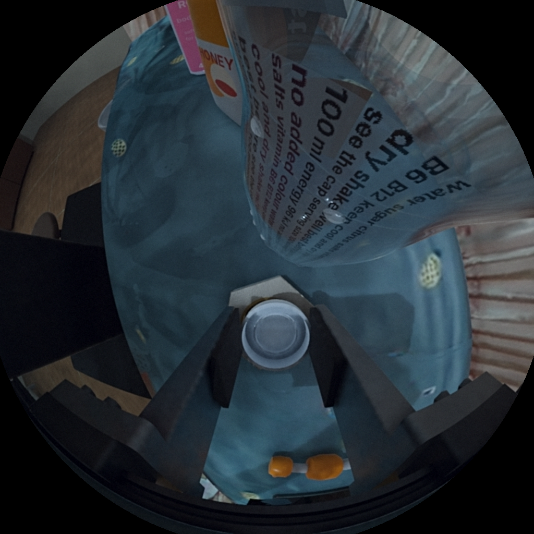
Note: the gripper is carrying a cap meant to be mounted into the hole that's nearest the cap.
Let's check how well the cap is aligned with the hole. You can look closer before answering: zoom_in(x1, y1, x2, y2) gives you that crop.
zoom_in(210, 260, 340, 390)
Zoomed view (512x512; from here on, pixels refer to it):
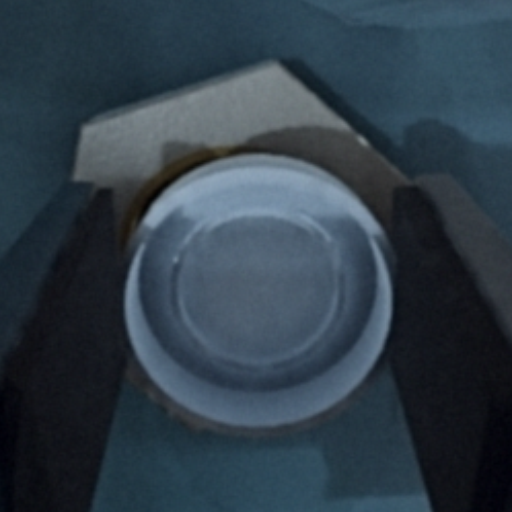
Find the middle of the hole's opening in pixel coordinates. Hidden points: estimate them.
x=233, y=260
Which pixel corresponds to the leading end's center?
x=257, y=280
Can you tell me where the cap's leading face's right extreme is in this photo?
x=386, y=278
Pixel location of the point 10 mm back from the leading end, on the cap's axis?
x=258, y=304
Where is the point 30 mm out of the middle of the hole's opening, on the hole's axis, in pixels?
x=234, y=321
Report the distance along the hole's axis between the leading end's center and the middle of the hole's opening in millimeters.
29.7 mm
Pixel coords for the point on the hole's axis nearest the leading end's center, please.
x=234, y=321
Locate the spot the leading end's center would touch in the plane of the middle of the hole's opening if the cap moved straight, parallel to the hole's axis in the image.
x=251, y=228
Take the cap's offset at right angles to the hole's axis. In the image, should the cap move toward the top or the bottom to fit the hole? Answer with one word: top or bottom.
bottom
